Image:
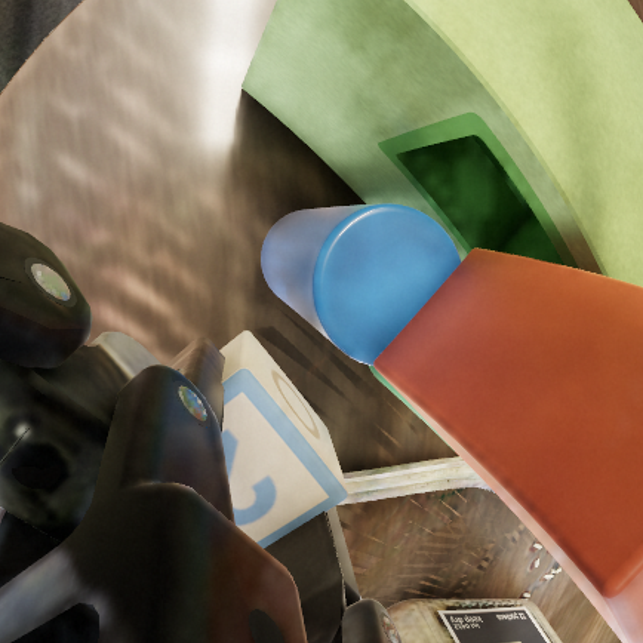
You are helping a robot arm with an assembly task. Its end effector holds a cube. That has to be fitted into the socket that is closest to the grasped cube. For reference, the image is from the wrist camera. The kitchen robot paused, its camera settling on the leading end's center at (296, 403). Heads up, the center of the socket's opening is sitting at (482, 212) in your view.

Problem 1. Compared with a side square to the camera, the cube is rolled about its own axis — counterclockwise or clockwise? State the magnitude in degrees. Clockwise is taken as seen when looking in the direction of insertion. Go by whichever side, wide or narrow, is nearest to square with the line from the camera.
clockwise, 19°
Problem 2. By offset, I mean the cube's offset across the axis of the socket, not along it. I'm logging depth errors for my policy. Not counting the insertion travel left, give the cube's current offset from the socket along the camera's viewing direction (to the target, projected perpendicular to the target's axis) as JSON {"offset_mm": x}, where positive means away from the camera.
{"offset_mm": 5.7}
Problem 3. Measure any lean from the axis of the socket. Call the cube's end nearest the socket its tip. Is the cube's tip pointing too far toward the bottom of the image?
Yes
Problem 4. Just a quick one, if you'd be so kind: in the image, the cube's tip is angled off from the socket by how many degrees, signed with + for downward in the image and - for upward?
+9°
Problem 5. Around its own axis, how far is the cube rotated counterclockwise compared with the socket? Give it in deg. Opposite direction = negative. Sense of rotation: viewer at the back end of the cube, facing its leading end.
+6
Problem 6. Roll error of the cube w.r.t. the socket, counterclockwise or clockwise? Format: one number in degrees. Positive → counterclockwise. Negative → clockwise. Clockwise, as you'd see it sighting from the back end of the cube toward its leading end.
+6
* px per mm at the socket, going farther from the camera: 2.1
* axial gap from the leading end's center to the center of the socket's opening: 51.7 mm
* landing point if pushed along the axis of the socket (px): (474, 220)
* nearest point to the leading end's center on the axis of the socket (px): (294, 406)
